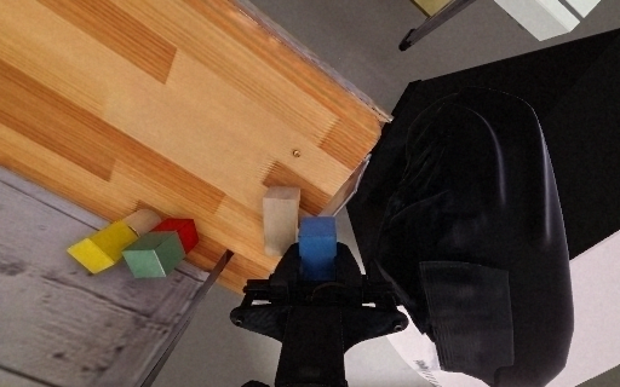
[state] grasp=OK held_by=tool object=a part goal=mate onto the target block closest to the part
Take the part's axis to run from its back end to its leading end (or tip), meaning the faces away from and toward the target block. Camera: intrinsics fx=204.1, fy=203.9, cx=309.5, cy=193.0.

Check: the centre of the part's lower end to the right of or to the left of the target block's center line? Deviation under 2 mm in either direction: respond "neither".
Right
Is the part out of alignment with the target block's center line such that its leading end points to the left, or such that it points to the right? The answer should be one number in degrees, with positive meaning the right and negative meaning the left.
1
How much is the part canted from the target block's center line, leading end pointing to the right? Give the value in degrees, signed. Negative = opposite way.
1
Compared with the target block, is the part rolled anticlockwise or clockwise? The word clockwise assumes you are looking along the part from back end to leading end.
Anticlockwise
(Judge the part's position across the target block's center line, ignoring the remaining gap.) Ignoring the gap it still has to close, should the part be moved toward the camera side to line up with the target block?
Yes
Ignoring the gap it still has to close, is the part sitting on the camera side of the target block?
No
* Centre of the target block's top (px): (279, 229)
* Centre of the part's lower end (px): (319, 245)
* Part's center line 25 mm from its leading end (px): (318, 264)
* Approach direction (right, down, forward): [0.06, -0.39, 0.92]
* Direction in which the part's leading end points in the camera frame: [0.07, -0.38, 0.92]
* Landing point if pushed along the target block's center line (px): (319, 245)
